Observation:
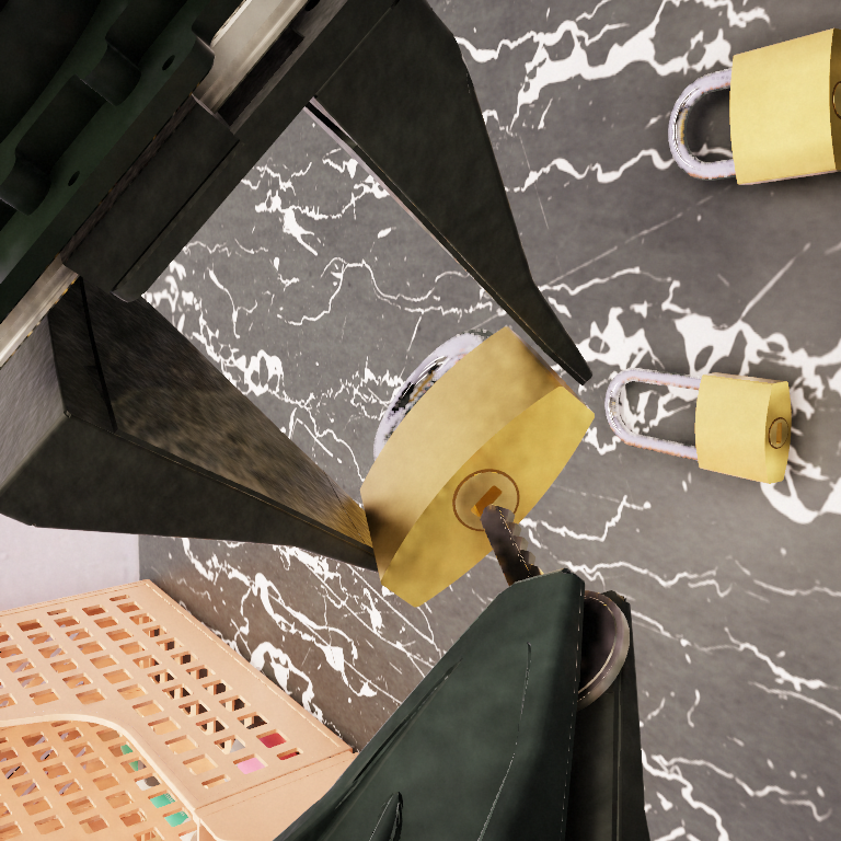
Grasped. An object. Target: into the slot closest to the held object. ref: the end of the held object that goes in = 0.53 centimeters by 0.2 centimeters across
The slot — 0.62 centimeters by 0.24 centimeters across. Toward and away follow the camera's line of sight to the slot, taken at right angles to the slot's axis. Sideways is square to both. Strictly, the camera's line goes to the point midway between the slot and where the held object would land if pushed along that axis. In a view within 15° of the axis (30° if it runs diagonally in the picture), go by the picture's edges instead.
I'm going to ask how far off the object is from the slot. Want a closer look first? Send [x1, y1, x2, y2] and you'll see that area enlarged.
[360, 390, 570, 600]
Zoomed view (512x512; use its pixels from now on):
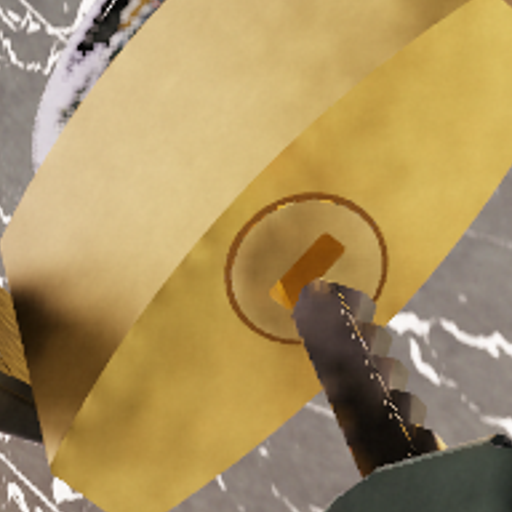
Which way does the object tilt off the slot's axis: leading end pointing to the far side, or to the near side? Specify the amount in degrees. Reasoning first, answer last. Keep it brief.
If it were straight, the object would be seen about 29° from end-on
It's seen about 40° from end-on
Its rear end leans 40 - 29 = 11° to the far side, so its leading end points to the near side
Final answer: 11° to the near side
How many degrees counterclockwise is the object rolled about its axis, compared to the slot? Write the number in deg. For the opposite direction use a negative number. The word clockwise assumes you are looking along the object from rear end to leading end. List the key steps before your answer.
Across its leading end, its midline runs from (293, 306) to (334, 275)
Matched to the slot, that would run from (295, 308) to (331, 273)
So it's rolled about 10° clockwise
Final answer: -10
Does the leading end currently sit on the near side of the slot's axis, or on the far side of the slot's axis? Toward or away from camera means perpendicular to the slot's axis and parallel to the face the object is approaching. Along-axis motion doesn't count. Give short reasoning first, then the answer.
Leading end at (313, 291), slot at (307, 271)
Gap along the axis ≈ 10.8 mm
Pushed straight in, it lands at (279, 224)
Its miss has a component of 54.0 px to the near side
Scale that way ≈ 12.56 px/mm
Offset = 54.0 / 12.56 = 4.3 mm
Final answer: near side
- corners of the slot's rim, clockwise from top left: (324, 229), (348, 247), (290, 312), (266, 294)
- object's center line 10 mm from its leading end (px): (358, 384)
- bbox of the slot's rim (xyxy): [266, 229, 348, 312]
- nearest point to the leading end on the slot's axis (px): (343, 339)
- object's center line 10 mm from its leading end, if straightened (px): (350, 360)
